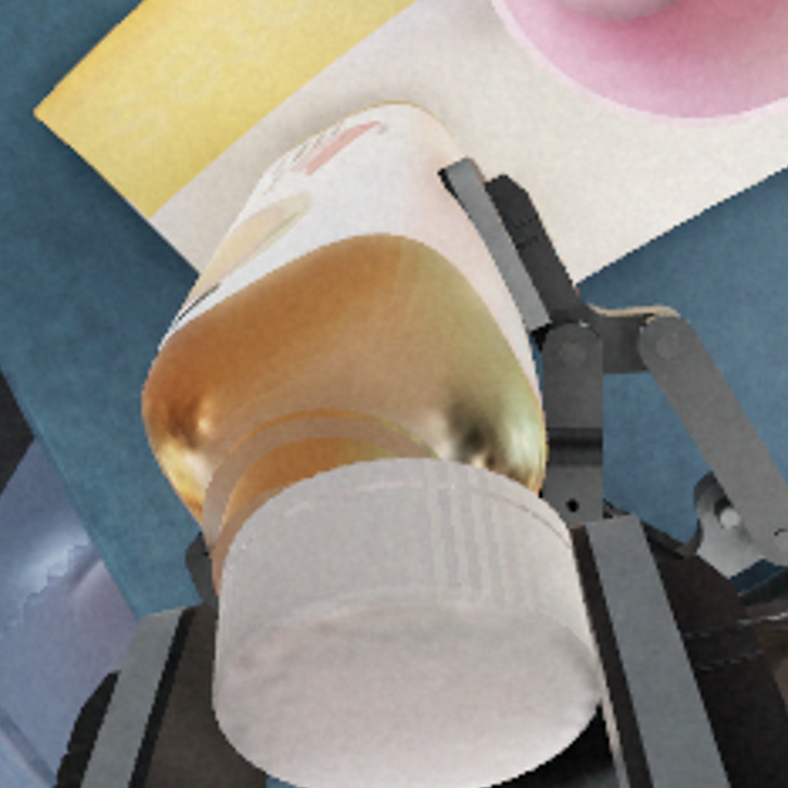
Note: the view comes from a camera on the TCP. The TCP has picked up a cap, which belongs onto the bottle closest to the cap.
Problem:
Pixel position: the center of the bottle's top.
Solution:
[326, 579]
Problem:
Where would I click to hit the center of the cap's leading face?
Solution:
[400, 586]
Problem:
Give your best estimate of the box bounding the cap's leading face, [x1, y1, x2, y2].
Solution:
[223, 456, 576, 682]
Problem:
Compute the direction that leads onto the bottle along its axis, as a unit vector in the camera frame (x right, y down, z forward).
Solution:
[-0.04, -0.66, 0.75]
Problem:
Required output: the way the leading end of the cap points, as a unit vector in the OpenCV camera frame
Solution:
[-0.09, -0.80, 0.60]
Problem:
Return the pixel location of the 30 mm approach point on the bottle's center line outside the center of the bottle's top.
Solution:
[309, 751]
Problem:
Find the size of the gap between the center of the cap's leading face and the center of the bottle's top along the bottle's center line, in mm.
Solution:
18.6
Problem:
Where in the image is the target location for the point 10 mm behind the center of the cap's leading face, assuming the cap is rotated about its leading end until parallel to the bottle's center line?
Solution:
[399, 649]
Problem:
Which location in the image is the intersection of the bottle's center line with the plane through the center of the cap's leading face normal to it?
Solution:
[316, 678]
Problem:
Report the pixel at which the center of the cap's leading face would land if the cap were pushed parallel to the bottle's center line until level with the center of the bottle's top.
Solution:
[402, 490]
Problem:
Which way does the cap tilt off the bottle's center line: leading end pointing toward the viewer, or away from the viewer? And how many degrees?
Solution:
11.2° toward
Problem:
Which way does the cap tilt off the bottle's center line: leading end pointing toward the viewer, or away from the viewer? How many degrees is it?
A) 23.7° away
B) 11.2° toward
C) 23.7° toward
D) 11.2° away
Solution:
B
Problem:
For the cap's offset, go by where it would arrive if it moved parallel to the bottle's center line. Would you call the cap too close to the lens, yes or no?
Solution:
Yes
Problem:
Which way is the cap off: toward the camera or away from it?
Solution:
Toward the camera, 15.2 mm.
